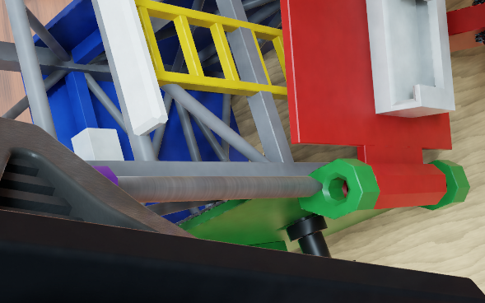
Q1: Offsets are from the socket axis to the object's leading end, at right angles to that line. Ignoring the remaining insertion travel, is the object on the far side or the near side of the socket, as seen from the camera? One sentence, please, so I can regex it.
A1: It is on the far side.
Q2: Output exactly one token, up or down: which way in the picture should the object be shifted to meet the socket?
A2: down
